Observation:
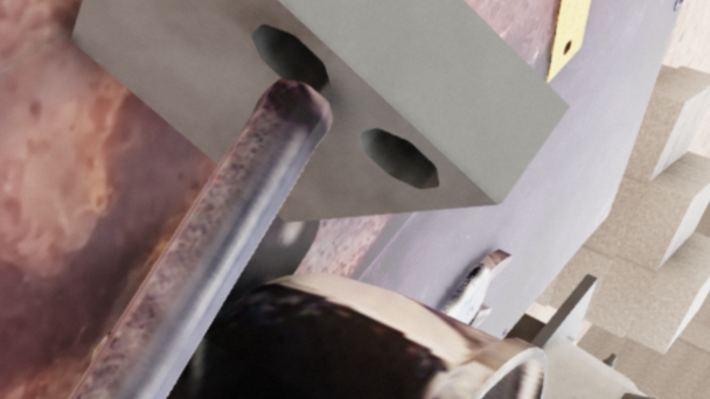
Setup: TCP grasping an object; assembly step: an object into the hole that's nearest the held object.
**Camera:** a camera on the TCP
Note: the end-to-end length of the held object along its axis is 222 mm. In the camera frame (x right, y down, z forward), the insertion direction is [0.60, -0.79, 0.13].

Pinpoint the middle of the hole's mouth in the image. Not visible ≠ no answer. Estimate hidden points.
[290, 61]
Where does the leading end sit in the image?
[303, 98]
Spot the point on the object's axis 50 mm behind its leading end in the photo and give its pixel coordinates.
[145, 352]
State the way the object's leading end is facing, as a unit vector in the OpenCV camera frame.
[0.50, -0.82, 0.27]
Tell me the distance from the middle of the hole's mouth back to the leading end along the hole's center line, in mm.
3.2 mm
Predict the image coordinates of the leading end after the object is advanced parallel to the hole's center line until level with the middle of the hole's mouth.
[314, 84]
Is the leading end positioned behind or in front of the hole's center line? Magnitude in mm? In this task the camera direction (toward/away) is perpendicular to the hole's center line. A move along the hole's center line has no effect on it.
behind, 1.3 mm
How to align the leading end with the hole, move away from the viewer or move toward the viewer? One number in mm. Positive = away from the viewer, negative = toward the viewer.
-1.3
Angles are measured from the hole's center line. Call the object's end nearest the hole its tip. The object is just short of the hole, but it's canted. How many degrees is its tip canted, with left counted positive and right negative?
+4.7°
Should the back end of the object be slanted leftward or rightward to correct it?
It should be slanted leftward.
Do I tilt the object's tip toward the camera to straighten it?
Yes.
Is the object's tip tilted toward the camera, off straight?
No.
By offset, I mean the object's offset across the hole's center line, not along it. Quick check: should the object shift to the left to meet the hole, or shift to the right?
It should shift to the left.
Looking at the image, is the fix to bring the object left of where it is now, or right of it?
The fix is to bring it left.
